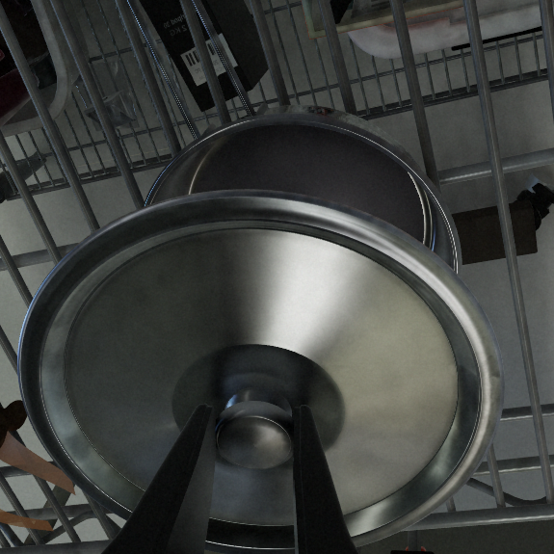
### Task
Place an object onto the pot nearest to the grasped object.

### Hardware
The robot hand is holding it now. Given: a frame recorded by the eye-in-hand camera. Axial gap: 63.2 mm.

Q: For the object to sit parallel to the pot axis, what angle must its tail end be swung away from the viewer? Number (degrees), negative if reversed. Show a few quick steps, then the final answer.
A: If it were straight, the object would be seen about 43° from end-on
It's seen about 44° from end-on
Its tail end leans 44 - 43 = 1° away from the viewer, so its leading end points toward the viewer
So: -1

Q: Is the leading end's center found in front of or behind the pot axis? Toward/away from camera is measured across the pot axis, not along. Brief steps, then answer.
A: Leading end at (260, 394), pot at (294, 272)
Gap along the axis ≈ 63.2 mm
Pushed straight on, it lands at (299, 248)
Its miss has a component of 24.9 px toward the viewer
Scale that way ≈ 2.88 px/mm
Offset = 24.9 / 2.88 = 8.6 mm
So: In front

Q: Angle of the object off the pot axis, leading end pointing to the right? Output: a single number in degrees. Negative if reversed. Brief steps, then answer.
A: Leading end at (260, 394)
10 mm back along its center line: (256, 430)
If it were straight, that would be at (251, 429)
The difference has a component of 5.0 px to the right
At about 5.07 px/mm, that's 5.0 / 5.07 = 1.0 mm
Its tail end leans asin(1.0 / 10) = 6° that way, so its leading end points to the left
So: -6
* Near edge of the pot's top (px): (334, 120)
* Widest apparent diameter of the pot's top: 330 px
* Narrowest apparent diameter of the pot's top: 280 px
